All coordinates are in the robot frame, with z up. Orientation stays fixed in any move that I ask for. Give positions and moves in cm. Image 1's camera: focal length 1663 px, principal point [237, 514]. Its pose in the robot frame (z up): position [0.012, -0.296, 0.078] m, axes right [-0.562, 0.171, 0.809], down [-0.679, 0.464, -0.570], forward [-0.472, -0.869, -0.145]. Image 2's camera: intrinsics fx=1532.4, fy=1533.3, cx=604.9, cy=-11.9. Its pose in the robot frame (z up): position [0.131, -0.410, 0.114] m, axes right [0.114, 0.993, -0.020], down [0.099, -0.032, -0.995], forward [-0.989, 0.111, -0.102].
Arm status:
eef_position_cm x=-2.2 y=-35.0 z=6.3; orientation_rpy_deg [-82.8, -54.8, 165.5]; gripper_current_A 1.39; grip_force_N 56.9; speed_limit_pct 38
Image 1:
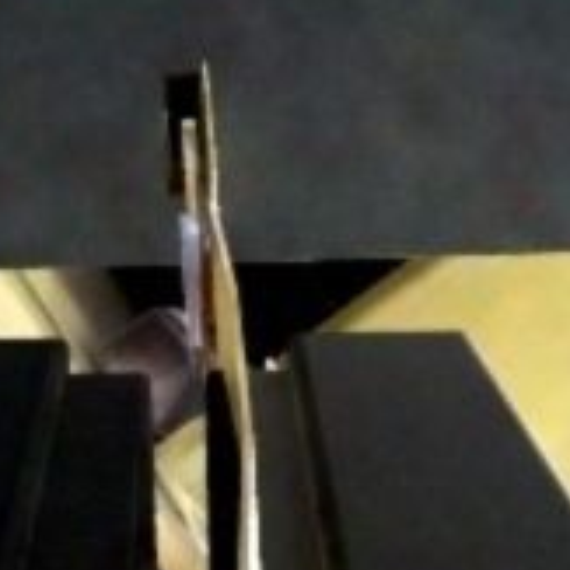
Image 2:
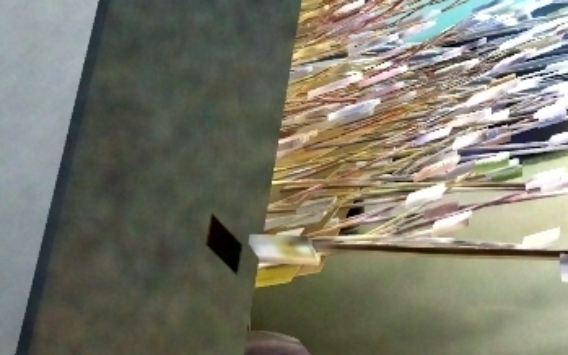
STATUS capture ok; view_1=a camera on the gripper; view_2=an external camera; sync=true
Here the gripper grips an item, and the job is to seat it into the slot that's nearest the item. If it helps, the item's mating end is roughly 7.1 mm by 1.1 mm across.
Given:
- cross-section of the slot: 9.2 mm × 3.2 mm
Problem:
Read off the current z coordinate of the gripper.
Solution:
6.3 cm

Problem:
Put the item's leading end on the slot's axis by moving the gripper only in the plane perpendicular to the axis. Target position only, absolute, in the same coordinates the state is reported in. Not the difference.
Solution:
x=-2.0 y=-35.0 z=6.4

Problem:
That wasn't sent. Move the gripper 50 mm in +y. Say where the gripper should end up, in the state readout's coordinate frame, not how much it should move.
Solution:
x=-2.2 y=-30.0 z=6.3
